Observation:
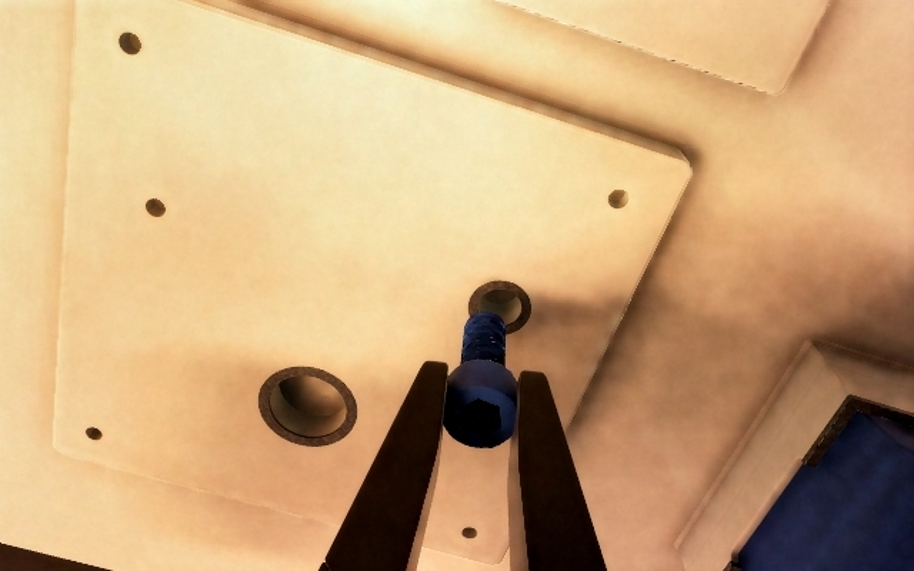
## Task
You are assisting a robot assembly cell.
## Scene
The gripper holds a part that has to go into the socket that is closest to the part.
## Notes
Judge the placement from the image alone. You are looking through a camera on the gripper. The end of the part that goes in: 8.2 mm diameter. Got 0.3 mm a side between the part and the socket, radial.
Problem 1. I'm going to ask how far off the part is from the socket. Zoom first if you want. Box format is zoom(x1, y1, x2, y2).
zoom(380, 260, 550, 430)
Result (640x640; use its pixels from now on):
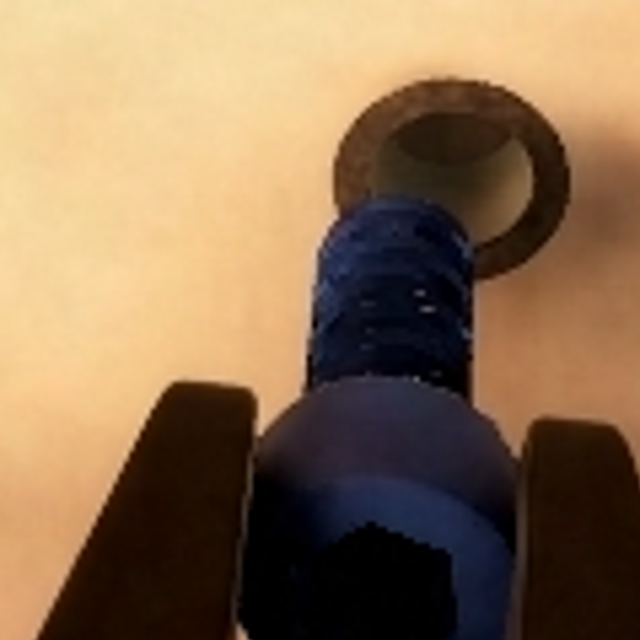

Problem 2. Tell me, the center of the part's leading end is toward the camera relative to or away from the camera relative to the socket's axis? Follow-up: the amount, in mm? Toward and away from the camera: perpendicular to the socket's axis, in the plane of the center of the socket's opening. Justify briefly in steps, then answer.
Leading end at (395, 262), socket at (450, 183)
Gap along the axis ≈ 5.1 mm
Pushed straight in, it lands at (396, 212)
Its miss has a component of 29.7 px away from the camera
Scale that way ≈ 16.21 px/mm
Offset = 29.7 / 16.21 = 1.8 mm
=> 1.8 mm away

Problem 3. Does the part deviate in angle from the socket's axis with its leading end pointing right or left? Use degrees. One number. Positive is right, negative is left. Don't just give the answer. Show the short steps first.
Leading end at (395, 262)
20 mm back along its center line: (385, 493)
If it were straight, that would be at (389, 490)
The difference has a component of 4.3 px left
At about 21.98 px/mm, that's 4.3 / 21.98 = 0.2 mm
Its rear end leans asin(0.2 / 20) = 1° that way, so its leading end points right
=> 1
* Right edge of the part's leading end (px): (475, 263)
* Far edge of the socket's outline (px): (449, 255)
